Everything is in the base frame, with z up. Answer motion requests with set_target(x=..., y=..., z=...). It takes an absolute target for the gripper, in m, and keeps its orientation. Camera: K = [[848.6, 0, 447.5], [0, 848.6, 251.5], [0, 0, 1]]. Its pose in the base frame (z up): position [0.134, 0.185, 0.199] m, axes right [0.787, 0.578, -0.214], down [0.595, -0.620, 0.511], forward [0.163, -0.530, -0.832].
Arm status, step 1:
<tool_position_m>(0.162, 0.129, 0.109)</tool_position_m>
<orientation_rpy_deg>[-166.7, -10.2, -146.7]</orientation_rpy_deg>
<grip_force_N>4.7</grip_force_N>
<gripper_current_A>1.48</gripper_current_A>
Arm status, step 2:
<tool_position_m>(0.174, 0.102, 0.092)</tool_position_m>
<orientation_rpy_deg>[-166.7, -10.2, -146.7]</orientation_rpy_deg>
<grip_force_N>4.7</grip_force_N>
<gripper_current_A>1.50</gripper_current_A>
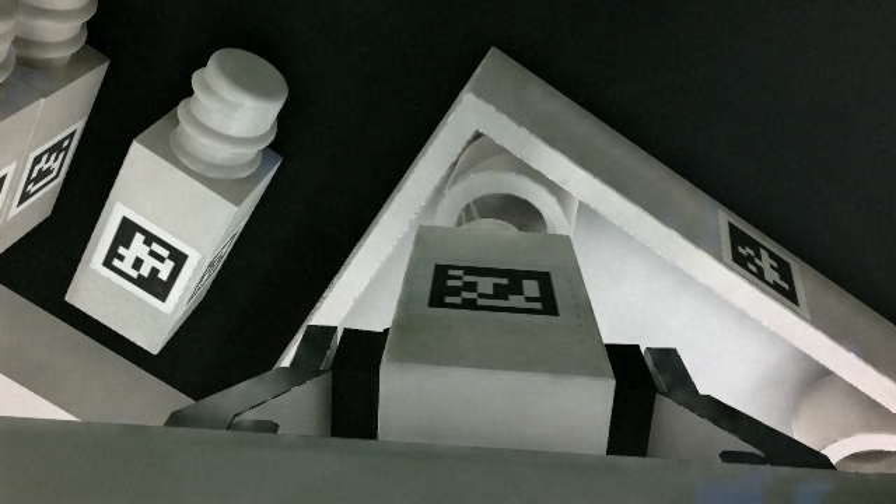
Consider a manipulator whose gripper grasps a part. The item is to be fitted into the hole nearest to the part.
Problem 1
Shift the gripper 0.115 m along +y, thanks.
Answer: set_target(x=0.174, y=0.217, z=0.092)

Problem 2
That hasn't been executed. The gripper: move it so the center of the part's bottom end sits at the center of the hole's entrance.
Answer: set_target(x=0.174, y=0.106, z=0.087)

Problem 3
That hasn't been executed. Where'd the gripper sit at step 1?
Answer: (0.162, 0.129, 0.109)
